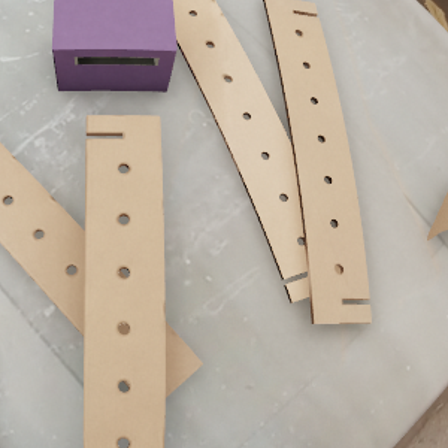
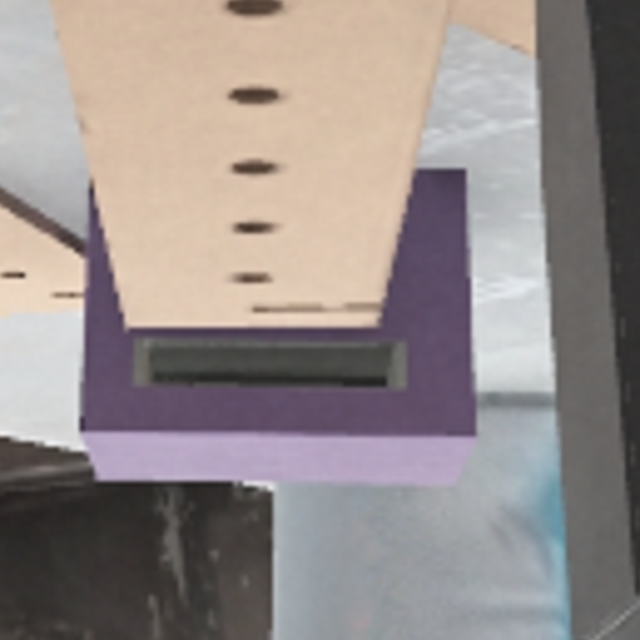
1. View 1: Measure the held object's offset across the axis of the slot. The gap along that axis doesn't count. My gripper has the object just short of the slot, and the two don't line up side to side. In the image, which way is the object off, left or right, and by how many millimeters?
Right, 2.5 mm
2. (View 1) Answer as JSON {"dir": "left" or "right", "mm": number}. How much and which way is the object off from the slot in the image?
{"dir": "right", "mm": 2.5}
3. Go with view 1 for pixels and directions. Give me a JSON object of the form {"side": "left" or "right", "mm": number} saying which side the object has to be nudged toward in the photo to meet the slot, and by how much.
{"side": "left", "mm": 2.5}
